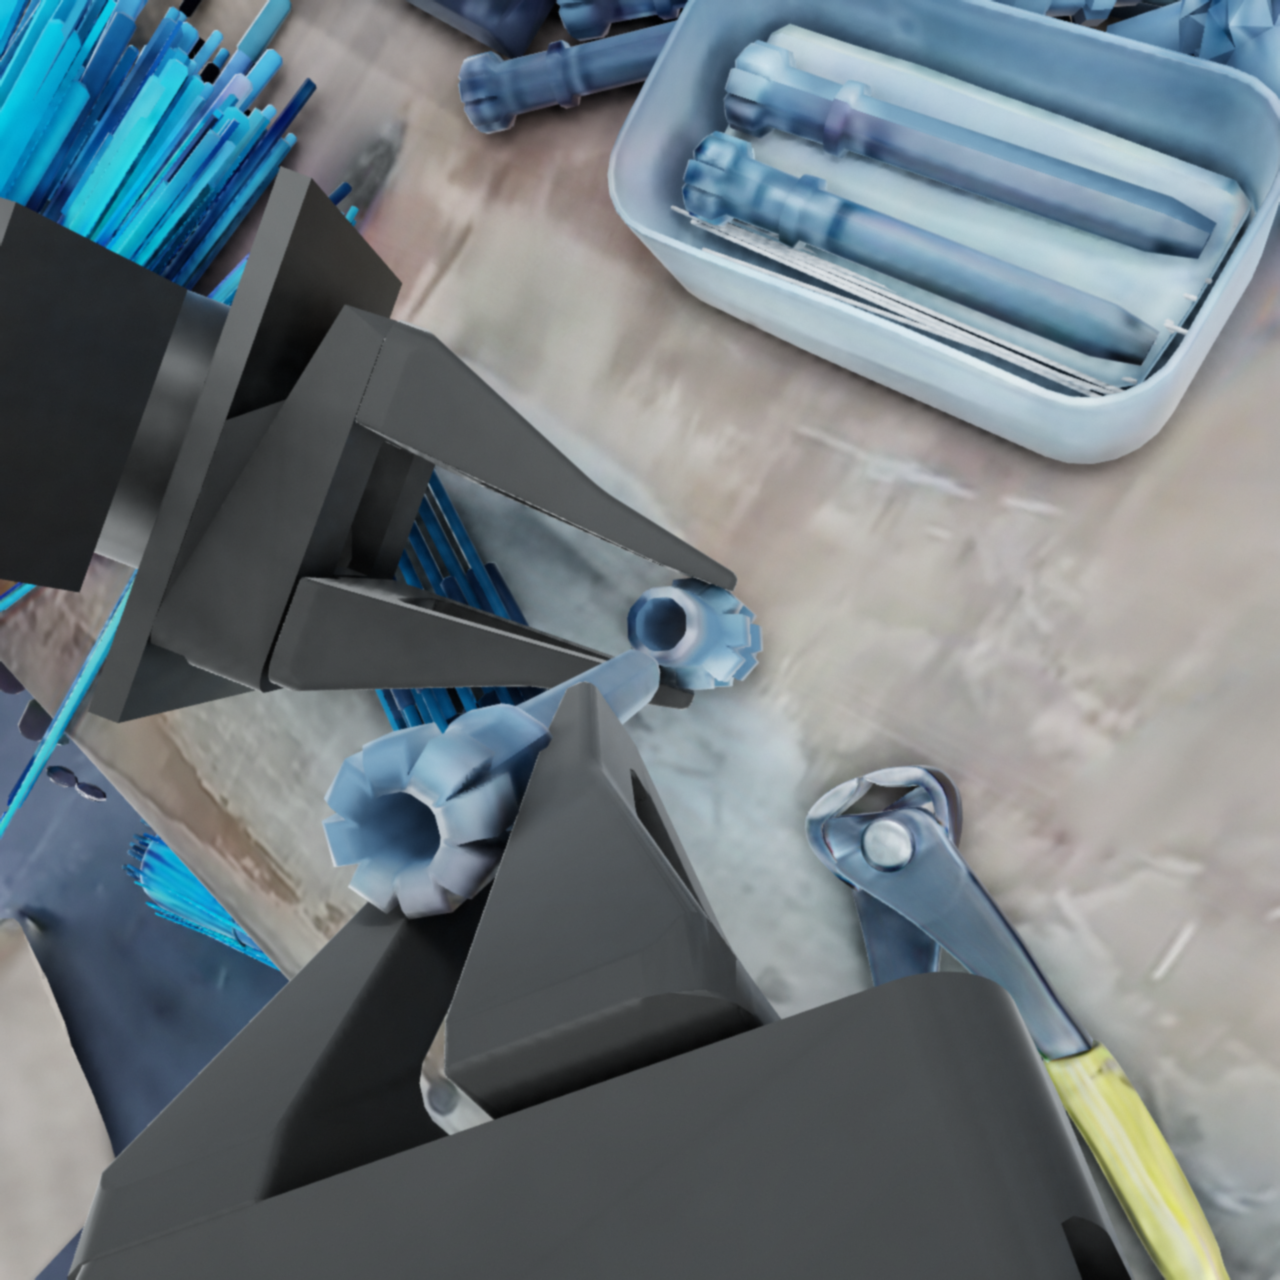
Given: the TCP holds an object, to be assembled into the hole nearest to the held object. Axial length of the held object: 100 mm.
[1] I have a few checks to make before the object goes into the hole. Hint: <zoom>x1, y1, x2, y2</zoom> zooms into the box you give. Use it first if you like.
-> <zoom>490, 550, 780, 840</zoom>
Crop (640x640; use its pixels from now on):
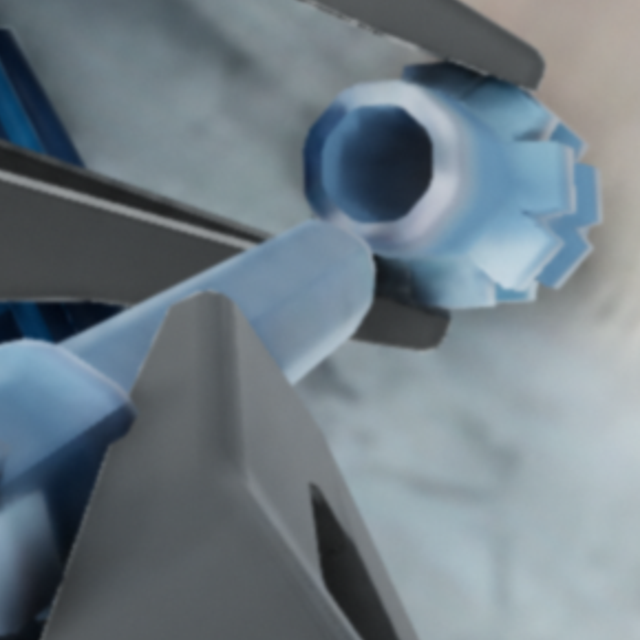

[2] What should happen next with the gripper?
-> Swing the object's rear end 10° up in the image and 12° away from the camera, pivoting on its leading end. Move the object 9 mm up in the image and 2 mm away from the camera. Then push it straight in.
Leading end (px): (335, 266)
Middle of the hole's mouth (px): (376, 163)
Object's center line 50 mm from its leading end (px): (152, 386)
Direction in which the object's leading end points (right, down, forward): [0.23, -0.12, 0.97]

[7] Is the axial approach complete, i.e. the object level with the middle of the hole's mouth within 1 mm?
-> No
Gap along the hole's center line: 9 mm
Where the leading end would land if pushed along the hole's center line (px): (374, 274)
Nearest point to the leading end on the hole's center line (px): (337, 152)
